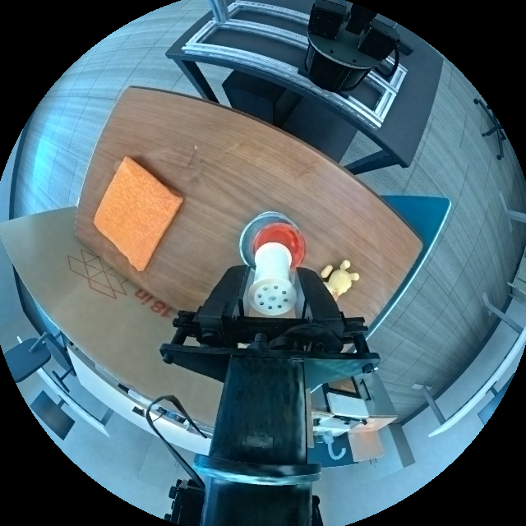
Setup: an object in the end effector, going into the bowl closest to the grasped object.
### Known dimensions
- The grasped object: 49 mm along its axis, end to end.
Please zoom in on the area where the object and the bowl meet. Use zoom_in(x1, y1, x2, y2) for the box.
zoom_in(200, 180, 330, 310)
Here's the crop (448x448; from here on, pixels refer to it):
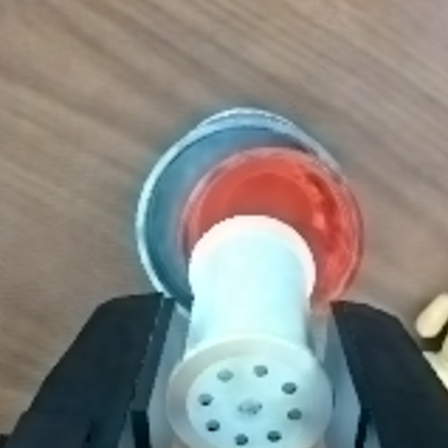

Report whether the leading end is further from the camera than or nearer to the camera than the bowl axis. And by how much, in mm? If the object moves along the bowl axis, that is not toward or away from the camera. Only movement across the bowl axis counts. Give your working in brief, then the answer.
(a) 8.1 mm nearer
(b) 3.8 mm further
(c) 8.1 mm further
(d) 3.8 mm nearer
Leading end at (252, 272), bowl at (272, 242)
Gap along the axis ≈ 11.7 mm
Pushed straight in, it lands at (251, 259)
Its miss has a component of 14.6 px further from the camera
Scale that way ≈ 3.87 px/mm
Offset = 14.6 / 3.87 = 3.8 mm
Answer: b

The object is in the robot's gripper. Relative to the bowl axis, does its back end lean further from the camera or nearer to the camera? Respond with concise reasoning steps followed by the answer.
If it were straight, the object would be seen about 17° from end-on
It's seen about 28° from end-on
Its back end leans 28 - 17 = 11° further from the camera, so its leading end points nearer to the camera
Answer: further
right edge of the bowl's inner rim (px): (356, 234)
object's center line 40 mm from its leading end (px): (250, 376)
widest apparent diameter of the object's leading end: 124 px
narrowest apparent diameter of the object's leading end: 110 px
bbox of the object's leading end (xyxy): [190, 215, 314, 325]
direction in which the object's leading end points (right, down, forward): [0.05, -0.48, 0.87]
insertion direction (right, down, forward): [0.04, -0.31, 0.95]
